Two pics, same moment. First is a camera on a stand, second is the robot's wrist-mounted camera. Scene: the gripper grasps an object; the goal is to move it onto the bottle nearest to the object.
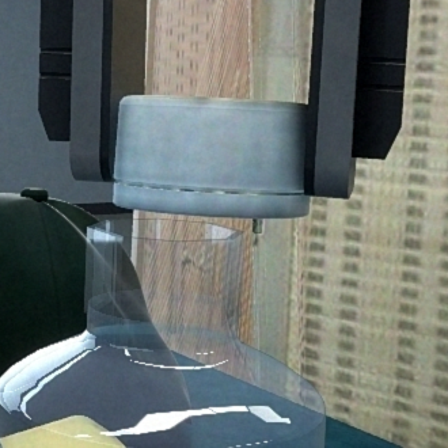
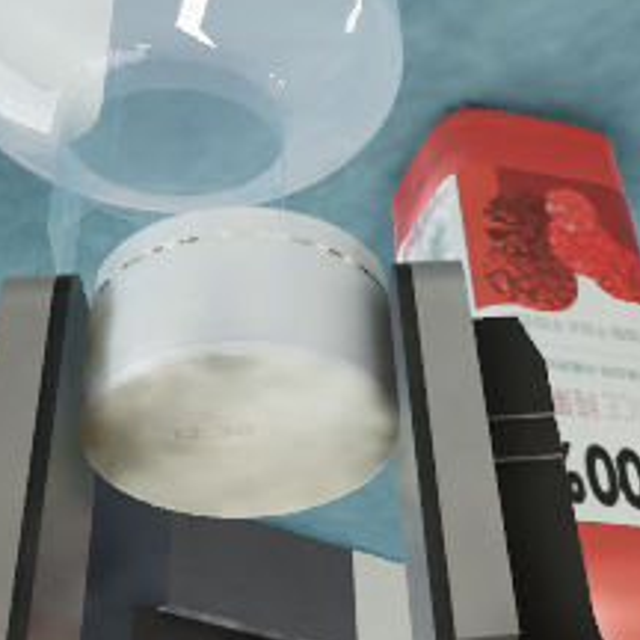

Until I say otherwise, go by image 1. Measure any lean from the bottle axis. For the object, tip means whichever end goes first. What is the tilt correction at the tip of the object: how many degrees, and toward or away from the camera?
3° away from the camera
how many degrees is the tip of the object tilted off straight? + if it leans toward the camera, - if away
+3°
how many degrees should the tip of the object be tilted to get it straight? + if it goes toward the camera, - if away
-3°
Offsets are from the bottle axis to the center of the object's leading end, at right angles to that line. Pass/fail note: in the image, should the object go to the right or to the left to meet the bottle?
To the left
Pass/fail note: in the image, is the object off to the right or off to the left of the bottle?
Off to the right
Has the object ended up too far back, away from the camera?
No
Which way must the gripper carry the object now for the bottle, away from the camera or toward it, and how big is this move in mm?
Away from the camera, 4.2 mm.
